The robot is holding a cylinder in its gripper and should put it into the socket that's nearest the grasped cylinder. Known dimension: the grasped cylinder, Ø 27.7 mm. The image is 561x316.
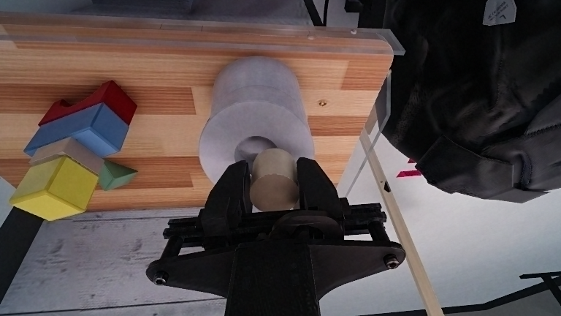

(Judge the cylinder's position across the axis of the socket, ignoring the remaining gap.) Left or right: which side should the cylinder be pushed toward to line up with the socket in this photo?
left

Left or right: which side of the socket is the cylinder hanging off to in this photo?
right

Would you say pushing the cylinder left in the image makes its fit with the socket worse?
No

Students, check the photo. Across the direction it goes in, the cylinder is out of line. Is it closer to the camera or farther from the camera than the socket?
Farther

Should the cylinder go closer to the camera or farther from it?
Closer
